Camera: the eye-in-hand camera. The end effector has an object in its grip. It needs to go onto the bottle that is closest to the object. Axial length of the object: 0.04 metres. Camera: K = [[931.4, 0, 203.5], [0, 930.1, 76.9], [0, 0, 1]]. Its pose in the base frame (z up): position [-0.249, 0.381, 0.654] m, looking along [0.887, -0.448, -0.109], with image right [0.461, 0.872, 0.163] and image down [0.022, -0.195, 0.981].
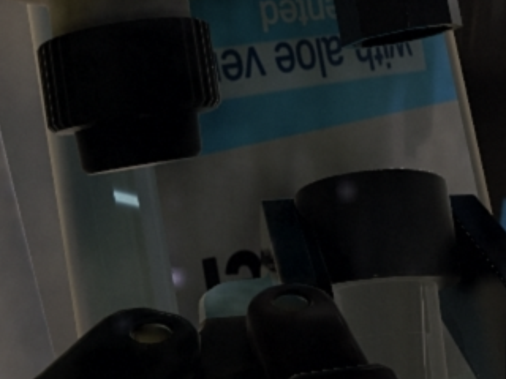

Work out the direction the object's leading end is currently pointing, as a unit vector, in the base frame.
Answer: [0.28, -0.03, -0.96]

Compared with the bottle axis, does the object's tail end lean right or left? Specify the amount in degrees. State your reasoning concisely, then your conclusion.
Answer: Leading end at (369, 187)
20 mm back along its center line: (384, 306)
If it were straight, that would be at (390, 304)
The difference has a component of 5.7 px left
At about 6.06 px/mm, that's 5.7 / 6.06 = 0.9 mm
Its tail end leans asin(0.9 / 20) = 3° that way, so its leading end points right
Answer: 3° left

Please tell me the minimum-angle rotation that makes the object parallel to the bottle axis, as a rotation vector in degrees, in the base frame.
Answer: [2, 16, 0]

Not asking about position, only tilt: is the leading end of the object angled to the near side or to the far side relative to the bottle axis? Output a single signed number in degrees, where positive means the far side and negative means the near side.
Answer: 16
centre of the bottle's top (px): (402, 37)
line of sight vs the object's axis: 76°
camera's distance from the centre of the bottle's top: 16.5 cm
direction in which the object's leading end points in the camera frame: [-0.06, -0.93, 0.36]
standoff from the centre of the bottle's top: 24.7 mm
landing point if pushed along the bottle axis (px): (343, 47)
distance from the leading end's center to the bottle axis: 10.2 mm
